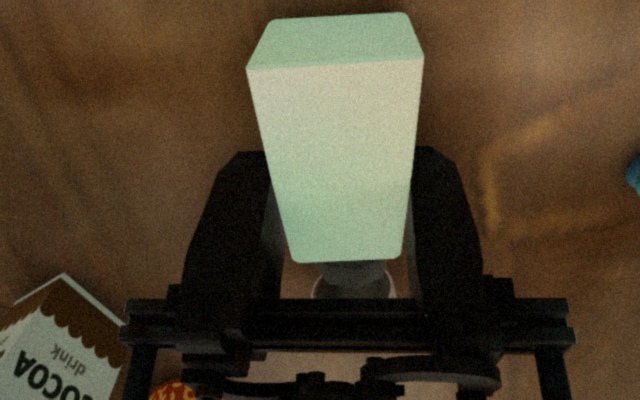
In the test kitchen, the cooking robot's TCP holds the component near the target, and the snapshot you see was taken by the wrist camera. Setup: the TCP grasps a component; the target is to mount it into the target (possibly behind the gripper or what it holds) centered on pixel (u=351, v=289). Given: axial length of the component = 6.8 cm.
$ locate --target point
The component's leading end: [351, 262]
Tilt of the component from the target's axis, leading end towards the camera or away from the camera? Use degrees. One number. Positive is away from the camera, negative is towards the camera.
-2

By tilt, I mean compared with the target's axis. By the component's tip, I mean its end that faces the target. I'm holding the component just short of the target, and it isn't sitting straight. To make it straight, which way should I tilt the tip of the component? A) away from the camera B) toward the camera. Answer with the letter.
A

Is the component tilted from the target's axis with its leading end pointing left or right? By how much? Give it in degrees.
Left, 10°

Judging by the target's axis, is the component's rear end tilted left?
No

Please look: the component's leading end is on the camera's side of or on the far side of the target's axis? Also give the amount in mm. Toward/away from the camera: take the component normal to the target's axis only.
Camera's side, 3.8 mm

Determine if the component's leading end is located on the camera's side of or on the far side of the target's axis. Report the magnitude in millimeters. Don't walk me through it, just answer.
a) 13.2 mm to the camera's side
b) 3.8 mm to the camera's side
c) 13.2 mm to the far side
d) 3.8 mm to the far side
b

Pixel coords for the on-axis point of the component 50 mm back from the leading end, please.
[343, 108]

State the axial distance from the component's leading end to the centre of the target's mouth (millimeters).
15.6 mm

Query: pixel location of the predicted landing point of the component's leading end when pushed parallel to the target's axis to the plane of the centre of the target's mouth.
[361, 296]
